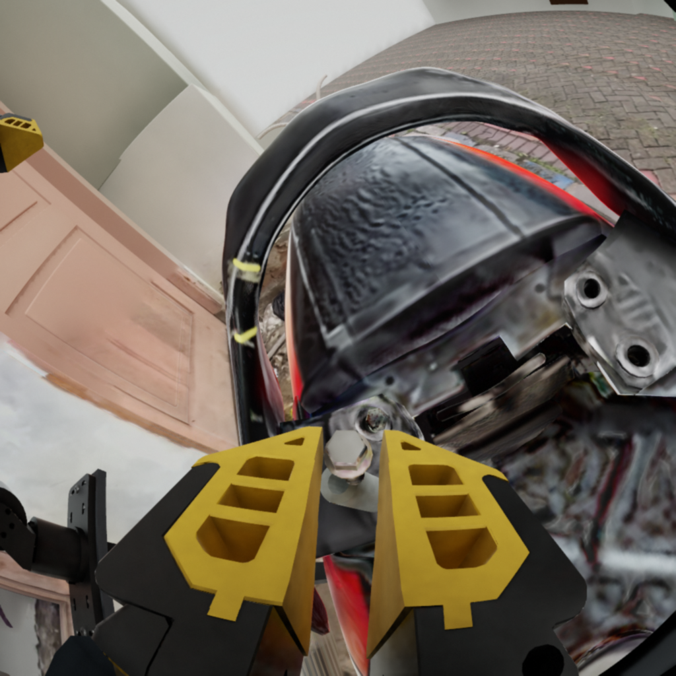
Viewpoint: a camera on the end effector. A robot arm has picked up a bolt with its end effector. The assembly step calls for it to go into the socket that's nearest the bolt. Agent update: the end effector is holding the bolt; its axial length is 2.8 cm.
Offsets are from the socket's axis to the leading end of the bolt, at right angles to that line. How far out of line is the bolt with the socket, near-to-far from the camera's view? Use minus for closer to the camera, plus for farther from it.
-5.7 mm

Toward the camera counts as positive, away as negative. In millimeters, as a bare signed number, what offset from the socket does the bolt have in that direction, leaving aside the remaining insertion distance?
5.7

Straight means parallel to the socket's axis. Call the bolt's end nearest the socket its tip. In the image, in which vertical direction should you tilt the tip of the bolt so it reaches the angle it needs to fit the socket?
Up

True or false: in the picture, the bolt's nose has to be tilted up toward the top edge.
True

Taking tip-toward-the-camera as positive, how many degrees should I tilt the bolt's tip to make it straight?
18 degrees

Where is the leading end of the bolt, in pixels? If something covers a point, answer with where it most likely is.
x=354, y=475

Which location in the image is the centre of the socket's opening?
x=338, y=482

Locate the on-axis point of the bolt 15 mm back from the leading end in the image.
x=350, y=462

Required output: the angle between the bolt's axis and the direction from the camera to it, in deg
16

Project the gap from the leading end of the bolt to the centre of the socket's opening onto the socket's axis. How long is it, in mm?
1.9 mm

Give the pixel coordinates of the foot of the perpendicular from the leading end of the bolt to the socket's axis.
x=335, y=481

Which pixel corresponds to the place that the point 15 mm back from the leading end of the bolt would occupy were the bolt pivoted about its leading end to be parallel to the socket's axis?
x=332, y=466

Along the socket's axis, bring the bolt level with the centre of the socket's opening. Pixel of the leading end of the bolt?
x=356, y=476
